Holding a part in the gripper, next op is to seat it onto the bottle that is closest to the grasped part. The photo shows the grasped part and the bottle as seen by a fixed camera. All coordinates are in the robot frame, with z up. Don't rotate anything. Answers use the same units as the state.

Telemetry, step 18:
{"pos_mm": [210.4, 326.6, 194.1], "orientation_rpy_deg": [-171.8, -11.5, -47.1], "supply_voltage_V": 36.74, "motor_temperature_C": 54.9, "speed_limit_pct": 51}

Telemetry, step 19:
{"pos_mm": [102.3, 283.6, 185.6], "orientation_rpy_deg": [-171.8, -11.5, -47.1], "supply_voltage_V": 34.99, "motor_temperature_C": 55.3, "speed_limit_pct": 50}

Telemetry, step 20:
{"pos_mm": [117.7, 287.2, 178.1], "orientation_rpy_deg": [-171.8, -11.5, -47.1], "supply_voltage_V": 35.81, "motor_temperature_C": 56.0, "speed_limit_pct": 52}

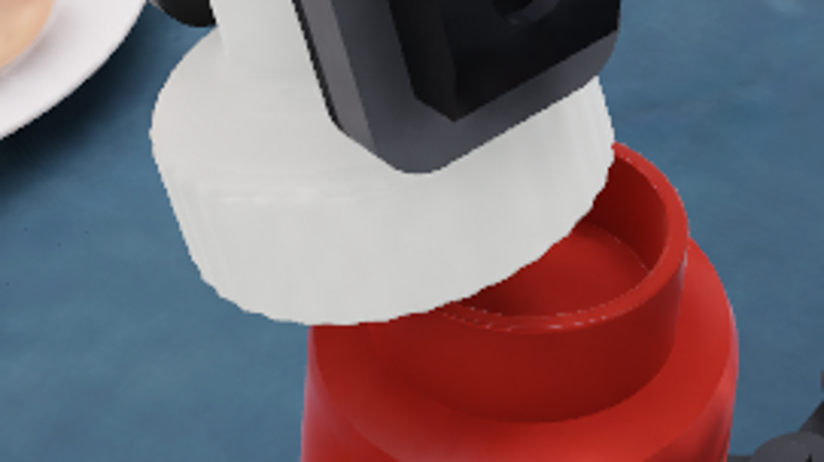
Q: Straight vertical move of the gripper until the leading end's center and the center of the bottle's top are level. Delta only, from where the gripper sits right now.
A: [0.0, 0.0, -7.5]
